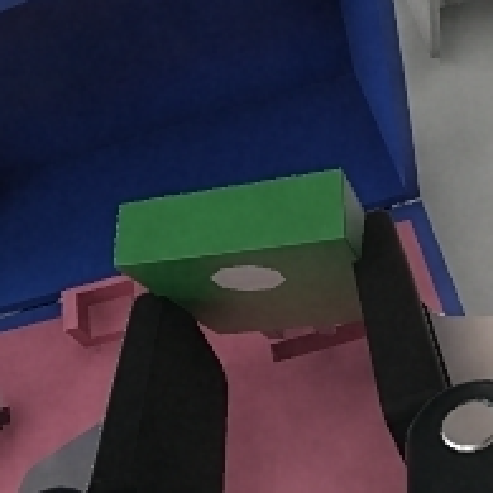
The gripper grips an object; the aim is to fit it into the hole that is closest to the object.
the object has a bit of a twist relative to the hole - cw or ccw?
cw
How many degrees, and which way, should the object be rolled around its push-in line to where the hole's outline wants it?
13° counterclockwise.
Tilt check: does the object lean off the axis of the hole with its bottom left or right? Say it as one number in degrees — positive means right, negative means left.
8
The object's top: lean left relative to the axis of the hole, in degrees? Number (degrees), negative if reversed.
8
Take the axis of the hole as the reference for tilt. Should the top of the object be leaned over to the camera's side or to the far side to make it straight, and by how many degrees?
To the far side, 4 degrees.
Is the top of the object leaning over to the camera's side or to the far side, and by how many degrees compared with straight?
To the camera's side, 4 degrees.
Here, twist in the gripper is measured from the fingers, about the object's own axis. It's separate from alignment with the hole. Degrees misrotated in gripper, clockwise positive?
+13°
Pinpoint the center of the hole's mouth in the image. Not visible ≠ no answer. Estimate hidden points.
[332, 336]
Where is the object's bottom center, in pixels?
[332, 331]
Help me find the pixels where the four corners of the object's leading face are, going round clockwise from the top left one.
[278, 331], [388, 320], [388, 330], [278, 341]
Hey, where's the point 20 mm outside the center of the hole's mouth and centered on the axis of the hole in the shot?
[316, 295]
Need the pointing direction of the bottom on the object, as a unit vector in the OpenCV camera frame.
[0.28, 0.45, 0.85]
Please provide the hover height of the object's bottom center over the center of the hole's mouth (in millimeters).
2.8 mm
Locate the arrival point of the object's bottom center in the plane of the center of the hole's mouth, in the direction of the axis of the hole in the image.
[334, 336]
